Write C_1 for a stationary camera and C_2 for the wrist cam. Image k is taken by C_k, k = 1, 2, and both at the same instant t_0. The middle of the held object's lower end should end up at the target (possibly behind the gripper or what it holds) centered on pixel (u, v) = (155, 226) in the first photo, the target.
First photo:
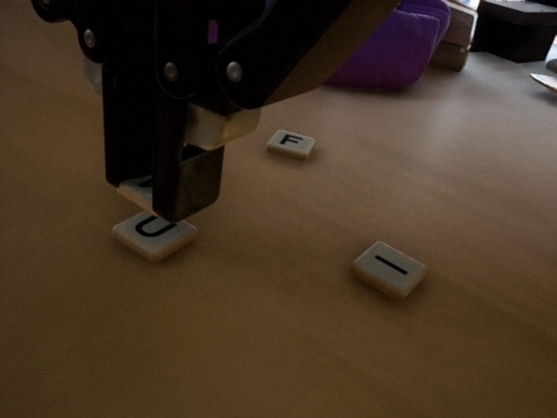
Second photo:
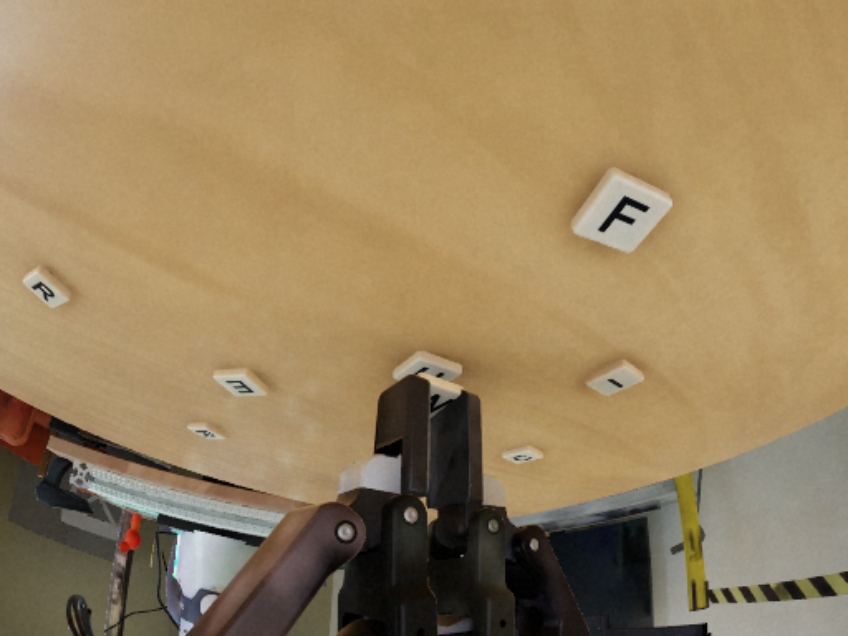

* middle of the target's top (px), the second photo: [427, 377]

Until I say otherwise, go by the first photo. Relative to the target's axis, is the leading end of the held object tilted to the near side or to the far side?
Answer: near side

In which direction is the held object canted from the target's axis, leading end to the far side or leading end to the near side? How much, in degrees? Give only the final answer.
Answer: 7° to the near side
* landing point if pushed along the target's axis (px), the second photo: [427, 372]

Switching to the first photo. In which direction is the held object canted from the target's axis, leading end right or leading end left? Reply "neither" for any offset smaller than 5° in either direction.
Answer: left

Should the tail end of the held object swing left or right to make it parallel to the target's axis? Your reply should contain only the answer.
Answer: left

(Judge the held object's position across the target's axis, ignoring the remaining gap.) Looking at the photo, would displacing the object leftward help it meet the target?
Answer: Yes

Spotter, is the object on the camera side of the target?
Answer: No

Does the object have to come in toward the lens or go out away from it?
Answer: in
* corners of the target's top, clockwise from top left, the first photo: [110, 226], [155, 203], [199, 227], [155, 254]
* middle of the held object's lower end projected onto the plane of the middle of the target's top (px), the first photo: [158, 220]
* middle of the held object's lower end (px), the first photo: [158, 199]

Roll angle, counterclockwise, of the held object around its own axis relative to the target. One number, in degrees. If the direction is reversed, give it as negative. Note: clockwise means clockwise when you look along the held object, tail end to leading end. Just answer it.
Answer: -2
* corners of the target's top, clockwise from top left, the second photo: [391, 379], [419, 358], [464, 374], [433, 392]
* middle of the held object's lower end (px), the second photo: [426, 392]
